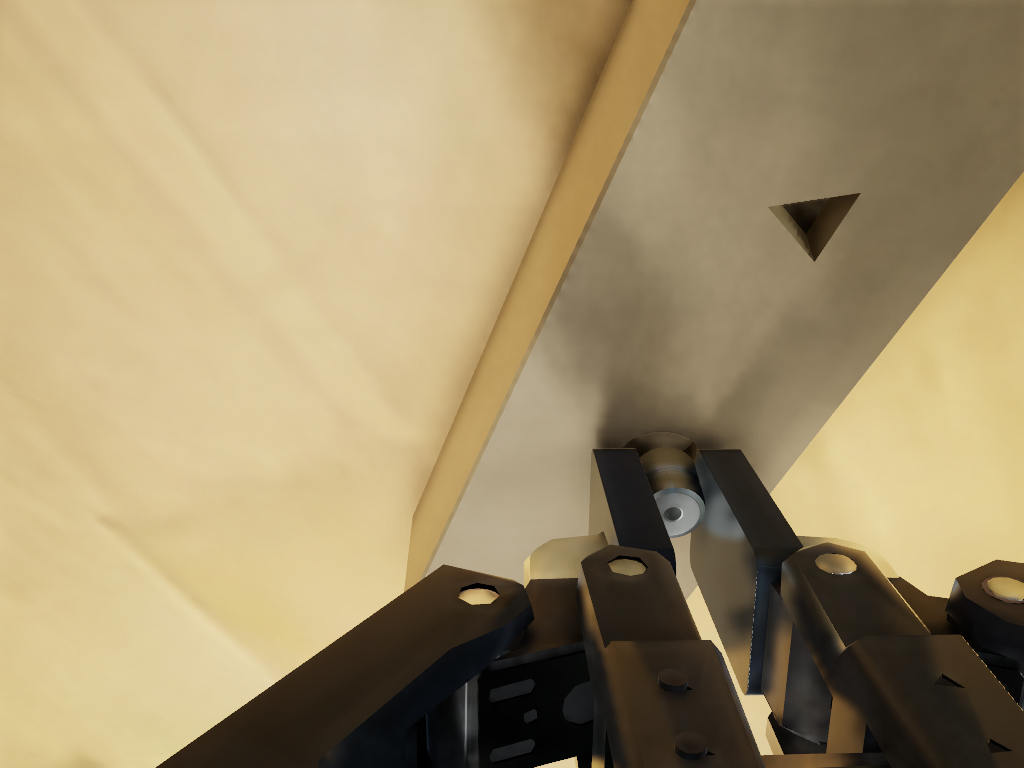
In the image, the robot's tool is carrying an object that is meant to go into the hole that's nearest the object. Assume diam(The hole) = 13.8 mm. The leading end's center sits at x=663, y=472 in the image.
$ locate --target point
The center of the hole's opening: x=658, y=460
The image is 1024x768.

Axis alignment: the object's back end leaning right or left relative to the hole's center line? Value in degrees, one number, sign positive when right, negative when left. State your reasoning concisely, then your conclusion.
Leading end at x=663, y=472
10 mm back along its center line: x=672, y=510
If it were straight, that would be at x=668, y=520
The difference has a component of 5.0 px right
At about 6.46 px/mm, that's 5.0 / 6.46 = 0.8 mm
Its back end leans asin(0.8 / 10) = 5° that way, so its leading end points left
=> 5
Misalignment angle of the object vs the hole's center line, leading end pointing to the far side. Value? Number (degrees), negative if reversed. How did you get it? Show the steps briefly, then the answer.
If it were straight, the object would be seen about 49° from end-on
It's seen about 37° from end-on
Its back end leans 49 - 37 = 12° to the near side, so its leading end points to the far side
=> 12
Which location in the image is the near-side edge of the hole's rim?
x=655, y=432
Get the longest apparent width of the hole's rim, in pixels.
84
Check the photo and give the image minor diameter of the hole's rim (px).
56
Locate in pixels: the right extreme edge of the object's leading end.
x=695, y=467
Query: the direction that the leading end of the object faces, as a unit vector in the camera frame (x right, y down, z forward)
[-0.02, -0.52, 0.85]
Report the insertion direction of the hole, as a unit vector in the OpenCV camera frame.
[0.02, -0.69, 0.72]
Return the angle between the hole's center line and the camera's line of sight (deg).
48
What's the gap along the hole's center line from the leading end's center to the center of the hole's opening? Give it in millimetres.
2.8 mm
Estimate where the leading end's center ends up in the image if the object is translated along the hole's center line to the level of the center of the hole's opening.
x=661, y=459
